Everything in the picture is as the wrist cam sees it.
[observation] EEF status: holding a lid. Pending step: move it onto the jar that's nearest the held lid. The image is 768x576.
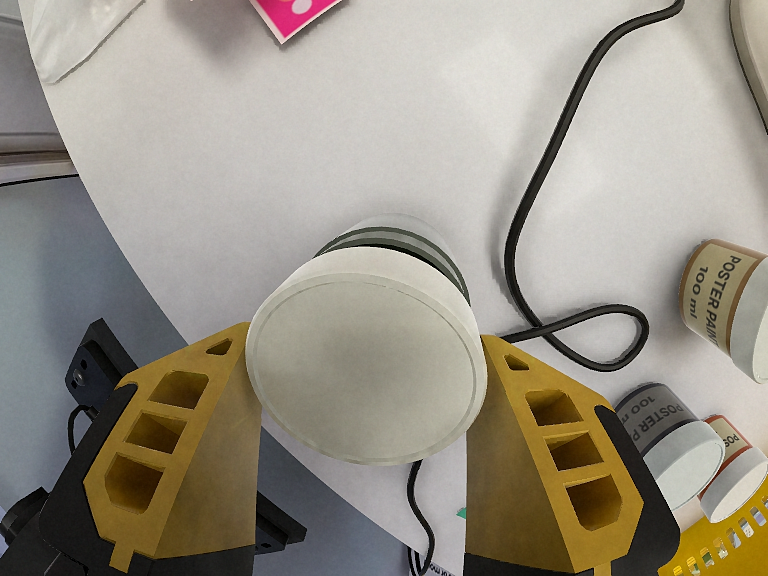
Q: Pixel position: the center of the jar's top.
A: (376, 332)

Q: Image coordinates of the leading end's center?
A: (370, 352)

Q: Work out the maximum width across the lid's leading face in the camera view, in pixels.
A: 213 px

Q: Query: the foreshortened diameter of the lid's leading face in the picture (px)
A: 178 px

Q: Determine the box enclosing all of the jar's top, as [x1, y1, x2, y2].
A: [287, 238, 471, 407]

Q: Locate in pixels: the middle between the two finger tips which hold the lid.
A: (366, 339)

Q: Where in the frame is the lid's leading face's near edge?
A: (399, 251)

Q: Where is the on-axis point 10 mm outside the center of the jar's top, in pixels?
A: (371, 350)

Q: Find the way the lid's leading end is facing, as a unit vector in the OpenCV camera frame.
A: [0.13, -0.38, 0.92]

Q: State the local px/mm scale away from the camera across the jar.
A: 3.5

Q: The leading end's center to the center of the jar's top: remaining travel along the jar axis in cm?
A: 0.4 cm

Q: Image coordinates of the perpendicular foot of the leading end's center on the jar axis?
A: (374, 338)

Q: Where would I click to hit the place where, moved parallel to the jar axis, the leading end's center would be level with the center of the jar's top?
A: (372, 345)

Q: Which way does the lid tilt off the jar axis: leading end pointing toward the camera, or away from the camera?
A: toward

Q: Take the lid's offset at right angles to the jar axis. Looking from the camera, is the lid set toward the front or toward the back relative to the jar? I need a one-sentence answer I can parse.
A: It is set toward the back.
